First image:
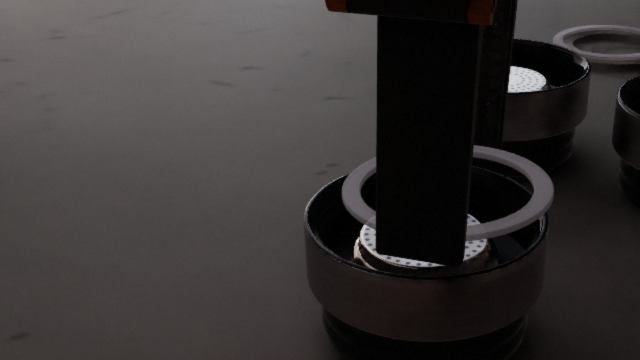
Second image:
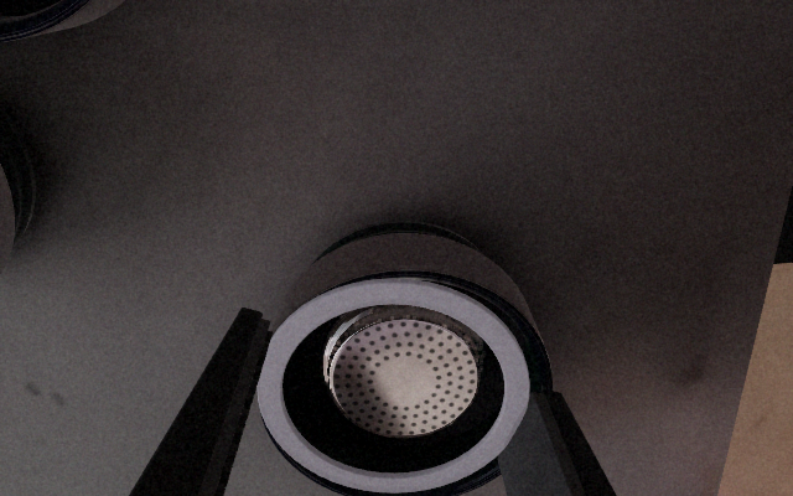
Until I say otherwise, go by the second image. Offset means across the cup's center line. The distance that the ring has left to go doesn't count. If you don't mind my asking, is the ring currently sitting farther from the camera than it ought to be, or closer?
closer

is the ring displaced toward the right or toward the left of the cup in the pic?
toward the left

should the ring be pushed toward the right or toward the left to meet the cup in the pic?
toward the right

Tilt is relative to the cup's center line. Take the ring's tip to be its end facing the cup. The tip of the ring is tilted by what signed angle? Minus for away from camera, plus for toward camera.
+2°

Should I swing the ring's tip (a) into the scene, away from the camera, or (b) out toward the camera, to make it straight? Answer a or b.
a

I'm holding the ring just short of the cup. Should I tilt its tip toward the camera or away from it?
Away from the camera.
